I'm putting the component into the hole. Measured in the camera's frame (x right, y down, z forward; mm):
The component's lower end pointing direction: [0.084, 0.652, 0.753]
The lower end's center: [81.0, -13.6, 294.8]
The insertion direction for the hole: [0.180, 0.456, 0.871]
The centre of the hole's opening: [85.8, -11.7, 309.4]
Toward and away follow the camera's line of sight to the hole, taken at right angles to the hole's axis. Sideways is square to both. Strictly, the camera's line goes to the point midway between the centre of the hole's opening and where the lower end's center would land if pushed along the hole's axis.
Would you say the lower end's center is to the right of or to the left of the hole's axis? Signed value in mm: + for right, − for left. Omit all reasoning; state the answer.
-1.0
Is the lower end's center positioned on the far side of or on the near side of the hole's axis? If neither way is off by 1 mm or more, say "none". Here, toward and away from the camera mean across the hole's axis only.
near side
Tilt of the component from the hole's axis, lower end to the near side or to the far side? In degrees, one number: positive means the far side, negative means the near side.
-14
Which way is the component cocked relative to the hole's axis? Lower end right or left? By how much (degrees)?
left, 2°
